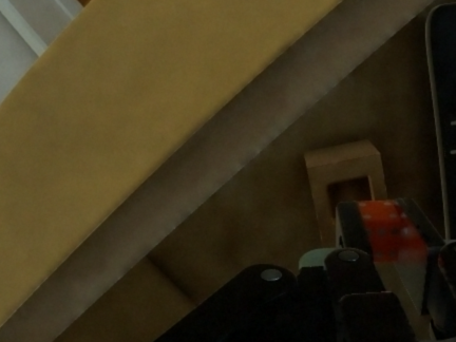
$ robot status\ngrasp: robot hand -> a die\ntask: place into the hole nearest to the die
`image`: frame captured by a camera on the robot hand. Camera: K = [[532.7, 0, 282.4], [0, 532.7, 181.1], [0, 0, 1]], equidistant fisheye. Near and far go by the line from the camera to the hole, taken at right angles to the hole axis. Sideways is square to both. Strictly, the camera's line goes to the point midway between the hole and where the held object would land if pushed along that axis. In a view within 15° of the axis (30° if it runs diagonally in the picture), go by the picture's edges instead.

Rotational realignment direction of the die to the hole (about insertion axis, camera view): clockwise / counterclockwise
counterclockwise

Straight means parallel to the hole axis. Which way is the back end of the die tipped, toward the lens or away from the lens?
Away from the lens

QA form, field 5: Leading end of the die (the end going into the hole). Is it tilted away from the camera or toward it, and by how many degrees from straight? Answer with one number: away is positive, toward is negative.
-9°

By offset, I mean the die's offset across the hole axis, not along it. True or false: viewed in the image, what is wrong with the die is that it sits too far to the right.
True

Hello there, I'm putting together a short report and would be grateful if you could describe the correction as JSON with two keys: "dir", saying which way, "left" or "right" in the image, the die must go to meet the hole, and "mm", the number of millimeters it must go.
{"dir": "left", "mm": 3}

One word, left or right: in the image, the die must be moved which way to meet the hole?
left
